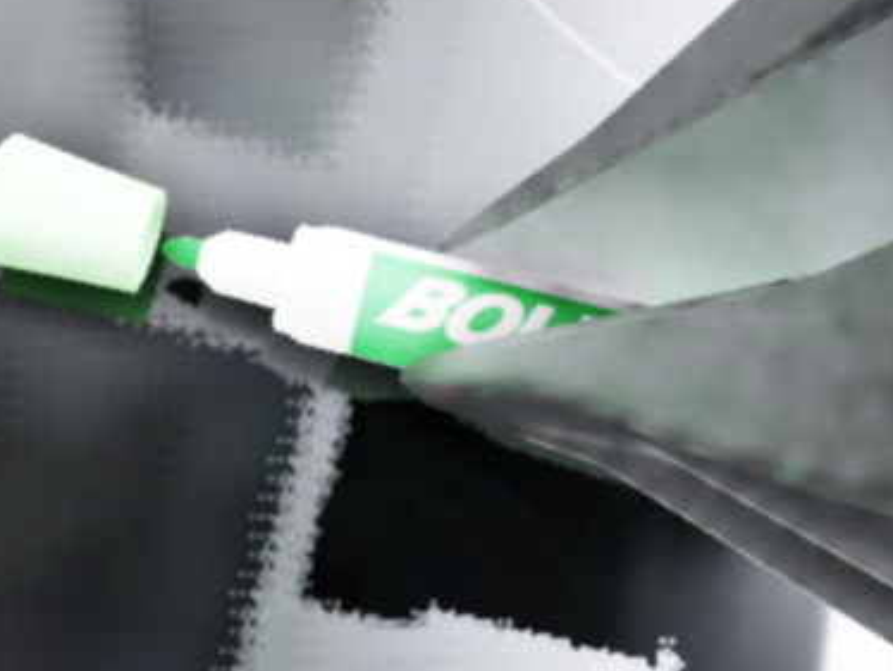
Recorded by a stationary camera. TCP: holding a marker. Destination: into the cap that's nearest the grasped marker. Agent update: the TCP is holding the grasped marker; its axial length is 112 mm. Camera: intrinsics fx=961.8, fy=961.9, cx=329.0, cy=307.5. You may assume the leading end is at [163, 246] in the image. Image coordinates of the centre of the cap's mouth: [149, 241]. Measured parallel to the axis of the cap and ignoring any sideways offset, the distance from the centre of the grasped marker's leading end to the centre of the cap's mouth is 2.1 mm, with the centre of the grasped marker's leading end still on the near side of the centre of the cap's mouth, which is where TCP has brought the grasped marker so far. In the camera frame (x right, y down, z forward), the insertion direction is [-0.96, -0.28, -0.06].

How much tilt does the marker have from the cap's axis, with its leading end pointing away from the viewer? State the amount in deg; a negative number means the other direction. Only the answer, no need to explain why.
+7
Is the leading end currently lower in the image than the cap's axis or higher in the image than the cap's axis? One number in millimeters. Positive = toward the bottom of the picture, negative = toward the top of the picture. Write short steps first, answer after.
Leading end at [163, 246], cap at [149, 241]
Gap along the axis ≈ 2.1 mm
Pushed straight in, it lands at [149, 242]
Its miss has a component of 0.3 px toward the bottom of the picture
Scale that way ≈ 6.79 px/mm
Offset = 0.3 / 6.79 = 0.0 mm
Final answer: 0.0
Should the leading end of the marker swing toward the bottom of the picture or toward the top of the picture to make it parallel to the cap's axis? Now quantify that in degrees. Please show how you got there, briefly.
Leading end at [163, 246]
50 mm back along its center line: [495, 330]
If it were straight, that would be at [485, 341]
The difference has a component of 13.7 px toward the top of the picture
At about 6.81 px/mm, that's 13.7 / 6.81 = 2.0 mm
Its rear end leans asin(2.0 / 50) = 2° that way, so its leading end points toward the bottom of the picture
Final answer: 2 deg up
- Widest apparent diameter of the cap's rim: 96 px
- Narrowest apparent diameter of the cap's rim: 14 px
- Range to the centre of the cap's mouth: 14.5 cm
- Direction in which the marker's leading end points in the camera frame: [-0.97, -0.25, 0.07]
